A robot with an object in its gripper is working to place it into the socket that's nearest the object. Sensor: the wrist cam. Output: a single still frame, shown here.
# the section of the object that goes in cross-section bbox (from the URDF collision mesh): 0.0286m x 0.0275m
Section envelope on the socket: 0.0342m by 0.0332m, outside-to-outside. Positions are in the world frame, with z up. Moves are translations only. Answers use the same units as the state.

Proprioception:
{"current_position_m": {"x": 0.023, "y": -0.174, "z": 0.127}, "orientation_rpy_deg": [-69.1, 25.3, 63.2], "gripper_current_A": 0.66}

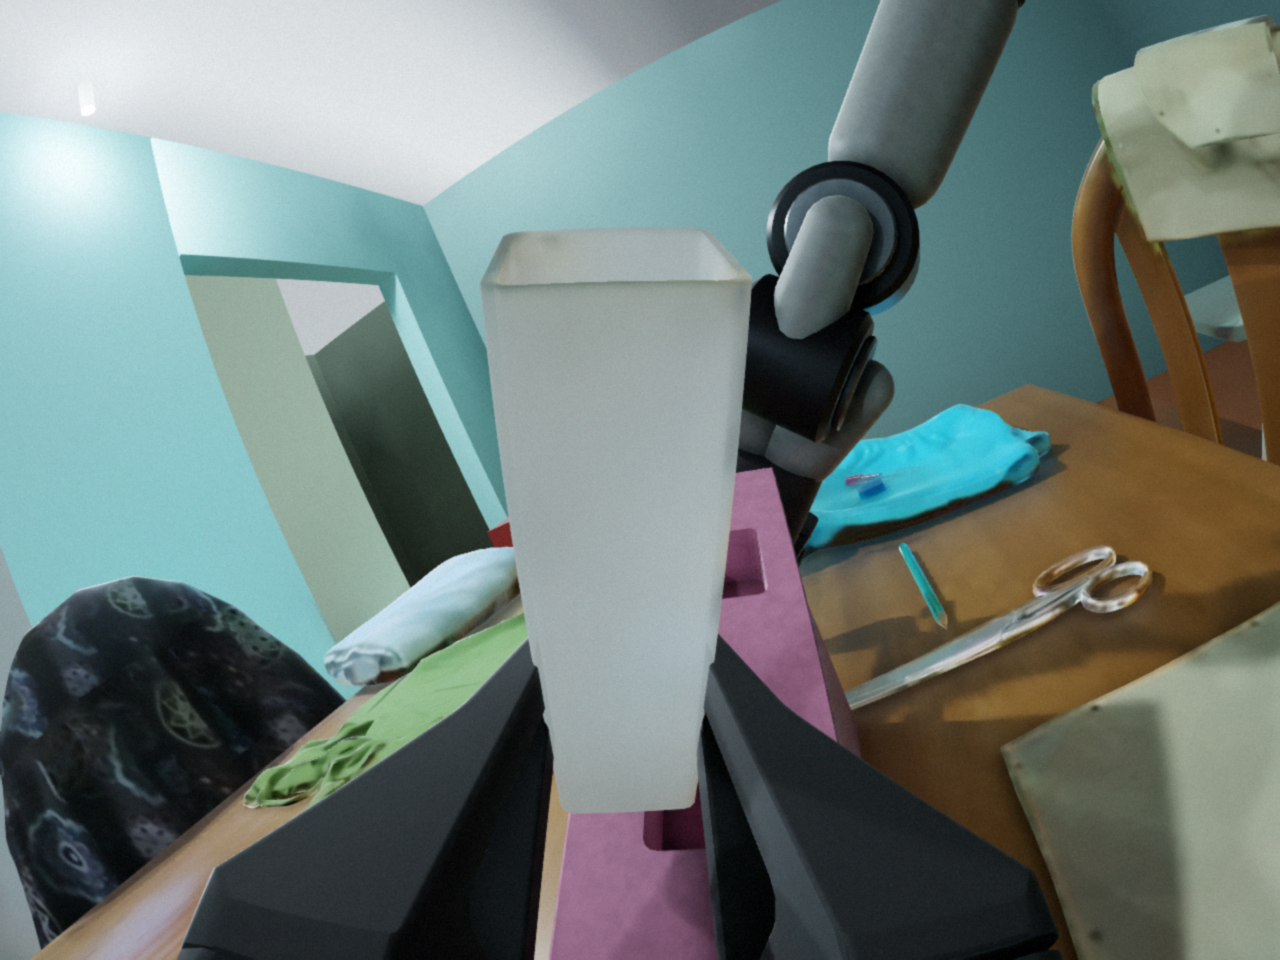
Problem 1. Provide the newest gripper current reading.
0.66 A

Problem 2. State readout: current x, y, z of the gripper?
{"x": 0.023, "y": -0.174, "z": 0.127}
